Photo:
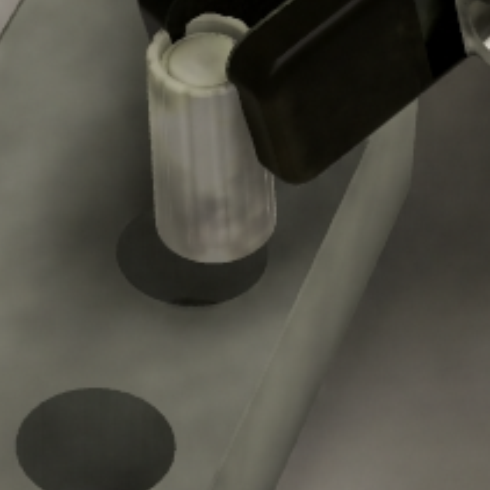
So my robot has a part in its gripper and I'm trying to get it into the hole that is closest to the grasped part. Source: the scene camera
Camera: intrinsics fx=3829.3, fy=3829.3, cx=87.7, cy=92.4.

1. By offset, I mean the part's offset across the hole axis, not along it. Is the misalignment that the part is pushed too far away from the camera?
No

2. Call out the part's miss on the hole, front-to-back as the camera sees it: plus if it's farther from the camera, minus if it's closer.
-7.1 mm

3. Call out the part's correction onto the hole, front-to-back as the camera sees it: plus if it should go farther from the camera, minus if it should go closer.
+7.1 mm

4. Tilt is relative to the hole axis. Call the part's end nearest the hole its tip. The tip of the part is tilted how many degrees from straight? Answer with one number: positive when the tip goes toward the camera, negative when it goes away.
-4°

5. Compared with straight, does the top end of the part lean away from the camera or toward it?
toward

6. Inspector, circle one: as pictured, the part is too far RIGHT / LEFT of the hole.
Right

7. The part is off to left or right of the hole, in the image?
Right

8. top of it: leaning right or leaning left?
left

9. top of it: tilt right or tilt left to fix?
right
